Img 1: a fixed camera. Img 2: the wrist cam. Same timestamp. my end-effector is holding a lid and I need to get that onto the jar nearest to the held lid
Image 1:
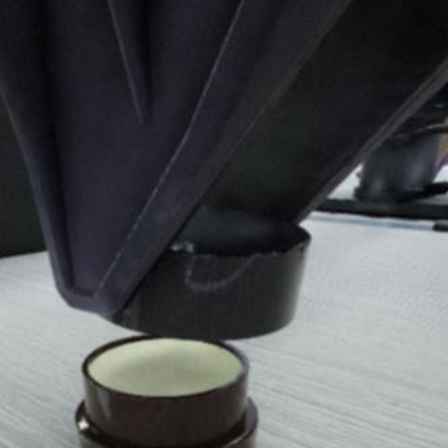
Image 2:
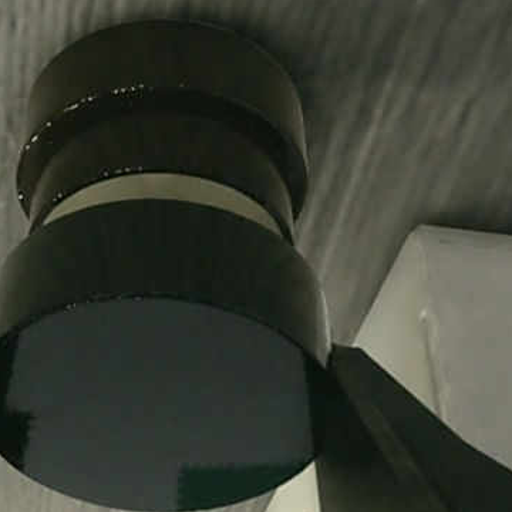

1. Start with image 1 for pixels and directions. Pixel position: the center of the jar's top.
(164,361)
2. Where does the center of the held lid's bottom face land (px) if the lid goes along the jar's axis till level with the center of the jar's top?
(188,367)
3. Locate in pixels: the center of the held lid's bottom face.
(189,300)
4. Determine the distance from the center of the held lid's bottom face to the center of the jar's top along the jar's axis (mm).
16.1
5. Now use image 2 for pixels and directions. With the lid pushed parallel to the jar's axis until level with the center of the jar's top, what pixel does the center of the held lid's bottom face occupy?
(159,228)
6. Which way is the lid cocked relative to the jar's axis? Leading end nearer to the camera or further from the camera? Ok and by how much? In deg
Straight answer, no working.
5° further
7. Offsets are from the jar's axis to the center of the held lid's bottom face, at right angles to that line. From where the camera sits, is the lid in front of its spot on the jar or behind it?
in front
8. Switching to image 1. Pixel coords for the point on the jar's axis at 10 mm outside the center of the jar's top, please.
(163,321)
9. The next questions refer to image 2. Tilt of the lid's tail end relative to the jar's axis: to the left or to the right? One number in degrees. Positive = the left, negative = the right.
1
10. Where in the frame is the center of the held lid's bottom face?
(157,320)
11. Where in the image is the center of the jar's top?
(160,259)
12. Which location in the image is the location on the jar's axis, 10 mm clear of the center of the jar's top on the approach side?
(158,313)
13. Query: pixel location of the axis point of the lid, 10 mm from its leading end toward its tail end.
(154,379)
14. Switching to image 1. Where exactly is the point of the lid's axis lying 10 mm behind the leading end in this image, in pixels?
(193,253)
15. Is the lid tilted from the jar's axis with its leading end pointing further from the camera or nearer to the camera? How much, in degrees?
2° further
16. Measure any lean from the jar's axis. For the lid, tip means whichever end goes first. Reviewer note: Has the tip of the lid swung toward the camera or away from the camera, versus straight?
The tip has swung 2° away from the camera.
